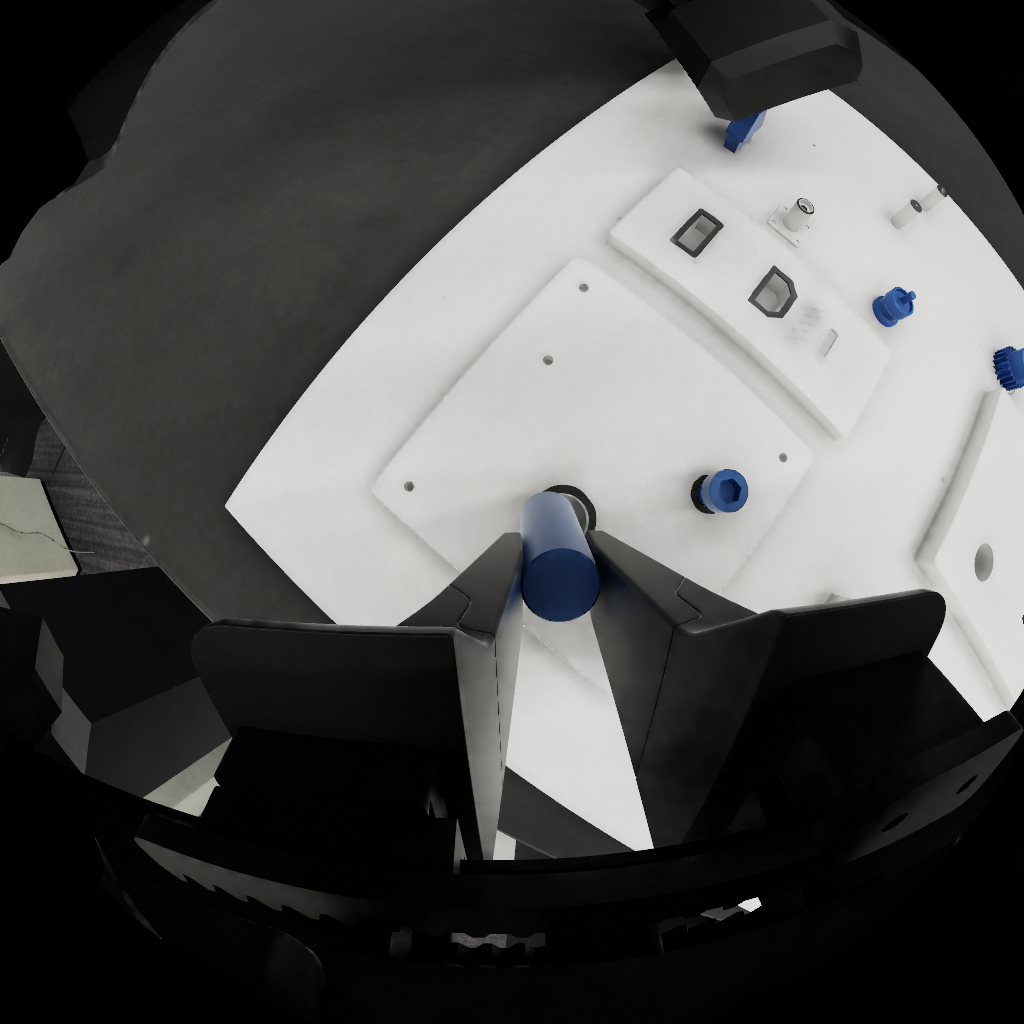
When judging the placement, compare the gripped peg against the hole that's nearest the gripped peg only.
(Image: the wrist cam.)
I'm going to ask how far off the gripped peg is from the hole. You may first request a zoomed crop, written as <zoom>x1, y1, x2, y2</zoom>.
<zoom>440, 370, 670, 600</zoom>
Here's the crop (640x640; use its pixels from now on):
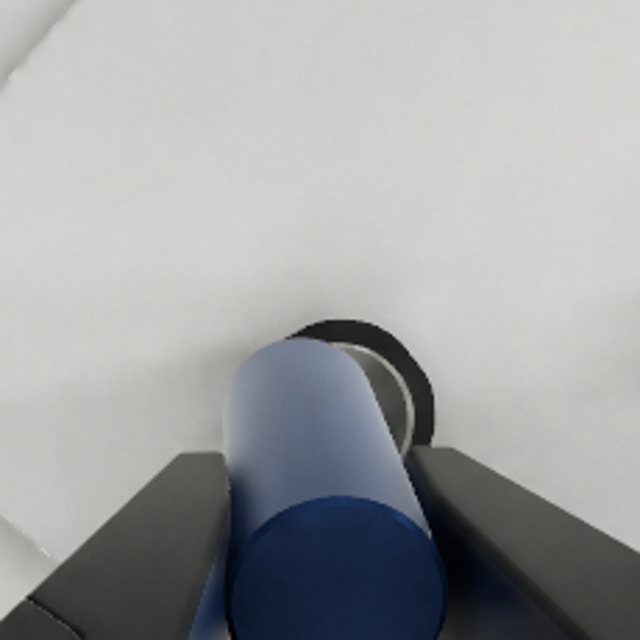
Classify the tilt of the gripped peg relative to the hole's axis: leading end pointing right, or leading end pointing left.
Left
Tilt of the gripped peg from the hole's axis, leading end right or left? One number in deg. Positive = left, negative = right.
+2.2
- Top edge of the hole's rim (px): [339, 342]
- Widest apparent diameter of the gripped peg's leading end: 150 px
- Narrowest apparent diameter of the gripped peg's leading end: 144 px
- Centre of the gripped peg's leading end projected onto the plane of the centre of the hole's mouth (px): [297, 410]
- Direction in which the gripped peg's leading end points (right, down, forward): [0.02, -0.26, 0.97]
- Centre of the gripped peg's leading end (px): [299, 410]
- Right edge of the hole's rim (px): [415, 418]
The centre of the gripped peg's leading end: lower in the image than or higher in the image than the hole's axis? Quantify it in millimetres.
0.9 mm higher
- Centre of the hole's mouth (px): [339, 418]
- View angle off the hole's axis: 2.7°
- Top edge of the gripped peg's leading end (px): [300, 336]
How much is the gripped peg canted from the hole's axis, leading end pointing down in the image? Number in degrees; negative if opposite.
-15.8
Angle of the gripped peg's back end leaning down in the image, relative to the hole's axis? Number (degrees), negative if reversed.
+15.8
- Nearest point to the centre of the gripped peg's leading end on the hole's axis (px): [343, 418]
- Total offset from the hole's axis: 4.8 mm
